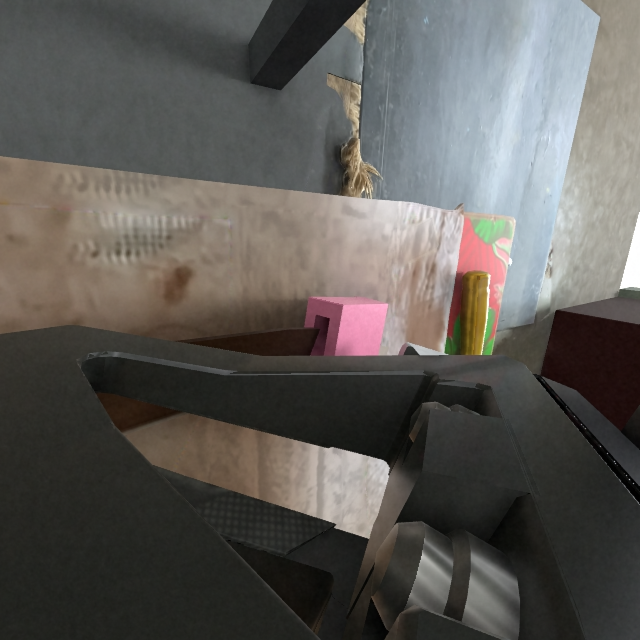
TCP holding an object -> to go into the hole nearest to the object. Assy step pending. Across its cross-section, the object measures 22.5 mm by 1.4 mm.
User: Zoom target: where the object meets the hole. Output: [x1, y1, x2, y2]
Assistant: [220, 300, 360, 440]
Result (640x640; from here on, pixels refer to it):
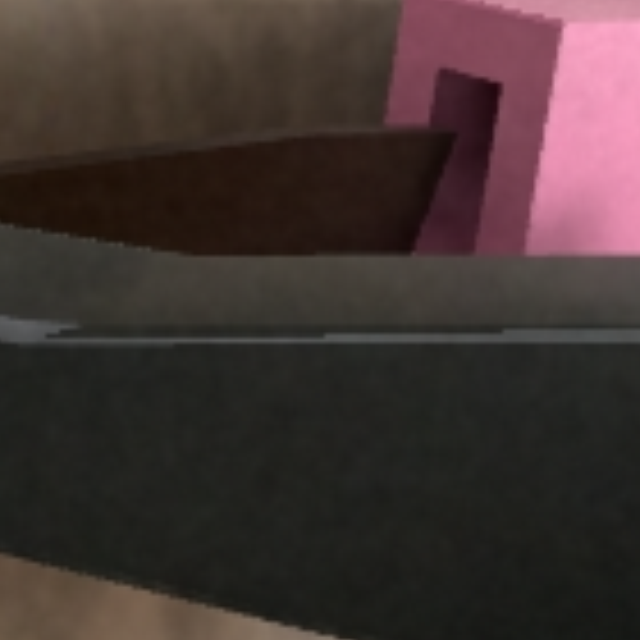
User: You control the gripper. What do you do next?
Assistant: Twist the object 13° counterclockwise, as seen from its back end. Then slide it straight in.
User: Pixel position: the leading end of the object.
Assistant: (414, 227)
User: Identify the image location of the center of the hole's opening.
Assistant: (444, 230)
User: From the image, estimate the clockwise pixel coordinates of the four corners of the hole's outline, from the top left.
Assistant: (437, 65), (502, 83), (451, 393), (390, 367)
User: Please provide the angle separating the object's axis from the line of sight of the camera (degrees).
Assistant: 36°
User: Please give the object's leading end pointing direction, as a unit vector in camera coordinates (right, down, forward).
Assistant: [0.55, -0.06, 0.83]
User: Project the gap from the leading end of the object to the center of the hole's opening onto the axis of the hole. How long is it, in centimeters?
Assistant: 0.21 cm
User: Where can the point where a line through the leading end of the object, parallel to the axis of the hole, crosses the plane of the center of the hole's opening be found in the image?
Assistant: (428, 224)
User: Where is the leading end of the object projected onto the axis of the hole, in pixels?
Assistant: (430, 233)
